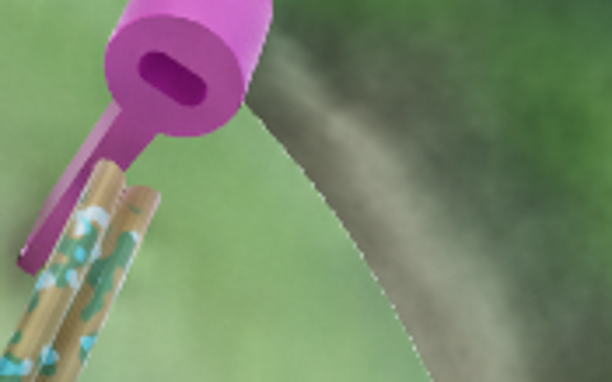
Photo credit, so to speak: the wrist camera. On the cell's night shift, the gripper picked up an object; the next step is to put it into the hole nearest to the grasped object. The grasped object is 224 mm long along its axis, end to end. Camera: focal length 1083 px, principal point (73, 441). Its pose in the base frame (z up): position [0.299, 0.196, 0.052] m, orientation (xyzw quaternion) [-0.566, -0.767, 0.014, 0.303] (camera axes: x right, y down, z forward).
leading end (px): (129, 179)
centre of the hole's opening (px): (172, 79)
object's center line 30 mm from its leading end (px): (68, 306)
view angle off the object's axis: 54 degrees
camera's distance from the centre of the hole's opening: 22.1 cm
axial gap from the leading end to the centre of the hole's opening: 22.3 mm
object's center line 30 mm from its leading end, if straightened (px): (81, 295)
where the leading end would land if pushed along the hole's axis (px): (161, 103)

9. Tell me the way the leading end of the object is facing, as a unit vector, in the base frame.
[-0.97, 0.15, 0.16]

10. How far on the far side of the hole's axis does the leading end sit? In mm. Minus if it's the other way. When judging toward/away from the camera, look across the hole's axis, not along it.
6.5

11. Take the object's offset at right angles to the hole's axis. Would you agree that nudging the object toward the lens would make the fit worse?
No

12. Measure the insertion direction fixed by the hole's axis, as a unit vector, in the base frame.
[-0.99, 0.15, 0.00]

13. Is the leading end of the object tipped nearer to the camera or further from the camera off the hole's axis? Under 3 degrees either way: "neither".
nearer

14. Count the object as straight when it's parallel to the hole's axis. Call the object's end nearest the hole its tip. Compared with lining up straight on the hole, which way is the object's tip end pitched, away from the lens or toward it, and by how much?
Toward the lens, 9°

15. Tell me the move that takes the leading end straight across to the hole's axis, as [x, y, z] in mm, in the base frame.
[-0.2, -1.3, 6.4]

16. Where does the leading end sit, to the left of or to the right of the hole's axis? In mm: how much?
left, 0.2 mm
